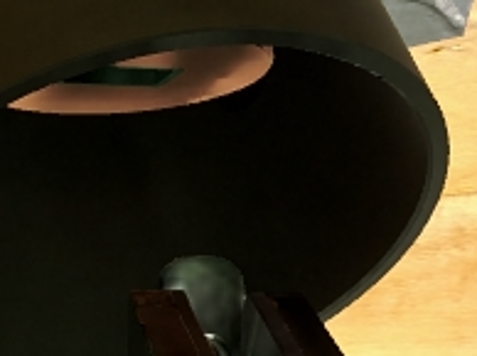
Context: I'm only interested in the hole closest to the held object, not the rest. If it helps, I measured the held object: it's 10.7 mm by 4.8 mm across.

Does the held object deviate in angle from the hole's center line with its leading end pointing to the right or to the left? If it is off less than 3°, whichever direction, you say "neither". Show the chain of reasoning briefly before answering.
Leading end at (197, 257)
10 mm back along its center line: (201, 336)
If it were straight, that would be at (203, 336)
The difference has a component of 1.6 px to the left
At about 8.05 px/mm, that's 1.6 / 8.05 = 0.2 mm
Its back end leans asin(0.2 / 10) = 1° that way, so its leading end points to the right
Answer: neither
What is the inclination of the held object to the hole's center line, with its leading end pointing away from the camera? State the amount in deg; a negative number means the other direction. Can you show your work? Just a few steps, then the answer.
If it were straight, the held object would be seen about 82° from end-on
It's seen about 83° from end-on
Its back end leans 83 - 82 = 1° further from the camera, so its leading end points nearer to the camera
Answer: -1
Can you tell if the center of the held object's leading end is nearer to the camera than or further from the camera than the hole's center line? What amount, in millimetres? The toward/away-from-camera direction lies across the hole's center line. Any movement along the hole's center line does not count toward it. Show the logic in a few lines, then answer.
Leading end at (197, 257), hole at (117, 76)
Gap along the axis ≈ 26.2 mm
Pushed straight in, it lands at (182, 61)
Its miss has a component of 10.0 px nearer to the camera
Scale that way ≈ 2.04 px/mm
Offset = 10.0 / 2.04 = 4.9 mm
Answer: 4.9 mm nearer
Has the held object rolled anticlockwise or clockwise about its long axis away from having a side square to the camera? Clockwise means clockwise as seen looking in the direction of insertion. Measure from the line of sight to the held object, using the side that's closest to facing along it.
clockwise
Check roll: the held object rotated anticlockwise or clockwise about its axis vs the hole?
anticlockwise
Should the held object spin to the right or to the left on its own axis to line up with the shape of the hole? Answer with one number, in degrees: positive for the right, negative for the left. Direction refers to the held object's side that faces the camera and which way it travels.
12
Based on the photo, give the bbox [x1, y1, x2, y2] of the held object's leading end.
[159, 254, 237, 260]
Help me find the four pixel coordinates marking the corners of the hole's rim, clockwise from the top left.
(59, 82), (78, 65), (176, 69), (154, 85)
